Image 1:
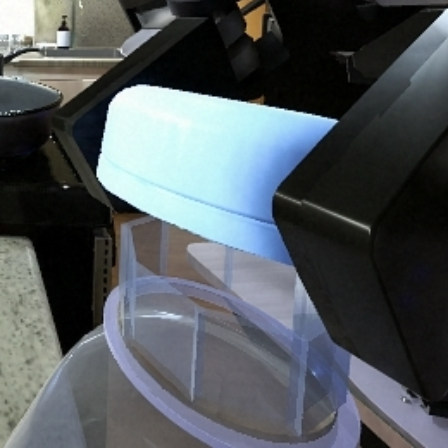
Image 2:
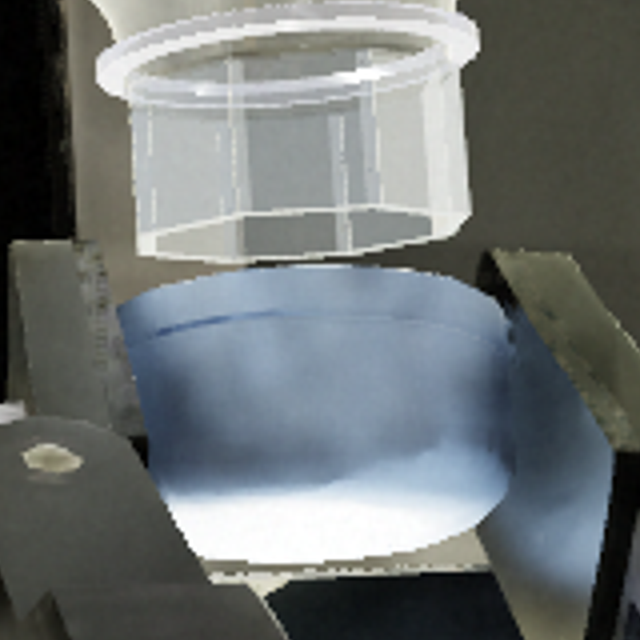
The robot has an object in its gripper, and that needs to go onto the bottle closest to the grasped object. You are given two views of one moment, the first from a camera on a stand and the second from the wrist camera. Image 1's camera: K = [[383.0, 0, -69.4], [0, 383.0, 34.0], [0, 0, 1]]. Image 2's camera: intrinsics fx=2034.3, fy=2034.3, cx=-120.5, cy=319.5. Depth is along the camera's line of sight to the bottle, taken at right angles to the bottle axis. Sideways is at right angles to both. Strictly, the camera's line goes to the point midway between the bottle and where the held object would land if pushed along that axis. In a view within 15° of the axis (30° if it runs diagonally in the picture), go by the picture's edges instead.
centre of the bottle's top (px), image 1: [218, 260]
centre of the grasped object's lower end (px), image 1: [213, 209]
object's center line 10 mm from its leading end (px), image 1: [223, 143]
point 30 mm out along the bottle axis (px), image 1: [228, 60]
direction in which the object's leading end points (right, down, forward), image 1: [-0.18, 0.98, -0.03]
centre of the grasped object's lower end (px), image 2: [292, 330]
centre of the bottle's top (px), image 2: [298, 237]
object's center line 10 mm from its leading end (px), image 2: [298, 451]
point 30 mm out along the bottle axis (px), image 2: [321, 615]
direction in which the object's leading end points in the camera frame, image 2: [0.02, -0.95, 0.32]
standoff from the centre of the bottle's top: 7 mm
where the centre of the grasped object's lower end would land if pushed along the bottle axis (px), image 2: [286, 238]
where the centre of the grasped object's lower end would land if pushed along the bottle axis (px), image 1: [210, 257]

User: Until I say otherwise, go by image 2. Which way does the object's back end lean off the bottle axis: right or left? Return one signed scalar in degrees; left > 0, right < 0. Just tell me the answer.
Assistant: +0.5

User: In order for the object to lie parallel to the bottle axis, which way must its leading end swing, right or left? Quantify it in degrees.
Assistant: 0.5° left

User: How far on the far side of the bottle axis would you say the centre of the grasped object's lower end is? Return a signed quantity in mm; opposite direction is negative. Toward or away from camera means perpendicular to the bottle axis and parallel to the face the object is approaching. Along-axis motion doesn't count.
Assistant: 0

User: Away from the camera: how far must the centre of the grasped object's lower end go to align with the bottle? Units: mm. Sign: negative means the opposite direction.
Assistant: 0

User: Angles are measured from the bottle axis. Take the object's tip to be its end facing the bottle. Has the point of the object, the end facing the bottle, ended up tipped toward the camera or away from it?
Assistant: Away from it

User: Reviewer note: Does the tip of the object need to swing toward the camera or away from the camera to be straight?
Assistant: The tip needs to swing 12.5° toward the camera.

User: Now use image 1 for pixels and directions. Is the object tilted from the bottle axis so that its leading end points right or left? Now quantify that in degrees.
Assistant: 4.8° left

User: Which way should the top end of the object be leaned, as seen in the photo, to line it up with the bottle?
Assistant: Left
